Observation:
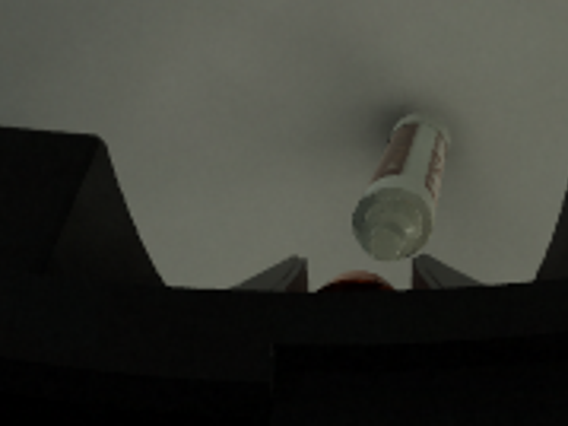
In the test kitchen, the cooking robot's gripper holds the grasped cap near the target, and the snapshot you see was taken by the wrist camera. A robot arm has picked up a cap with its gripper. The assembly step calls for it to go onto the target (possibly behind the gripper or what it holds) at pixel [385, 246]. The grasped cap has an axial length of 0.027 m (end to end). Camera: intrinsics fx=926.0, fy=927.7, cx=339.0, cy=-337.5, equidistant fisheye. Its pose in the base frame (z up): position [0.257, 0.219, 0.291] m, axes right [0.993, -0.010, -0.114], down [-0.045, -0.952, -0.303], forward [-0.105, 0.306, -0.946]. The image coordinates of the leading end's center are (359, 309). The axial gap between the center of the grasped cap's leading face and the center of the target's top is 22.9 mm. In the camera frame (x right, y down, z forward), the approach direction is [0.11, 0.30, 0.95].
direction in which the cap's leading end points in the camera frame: [0.08, 0.46, 0.88]
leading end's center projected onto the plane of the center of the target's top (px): (370, 268)

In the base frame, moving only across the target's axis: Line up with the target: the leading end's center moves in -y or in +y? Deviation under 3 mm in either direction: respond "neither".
+y

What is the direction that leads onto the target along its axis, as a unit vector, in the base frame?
[0.00, 0.00, -1.00]

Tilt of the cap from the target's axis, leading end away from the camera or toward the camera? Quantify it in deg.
Can't tell exactly from this view: somewhere between 4° away and 36° away. A closer look or another angle would help.

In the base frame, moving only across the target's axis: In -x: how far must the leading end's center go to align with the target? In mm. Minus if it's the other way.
-2.8

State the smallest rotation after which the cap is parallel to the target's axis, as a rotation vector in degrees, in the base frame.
[10, -2, 0]

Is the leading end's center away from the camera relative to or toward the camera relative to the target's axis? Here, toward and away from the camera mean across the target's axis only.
away
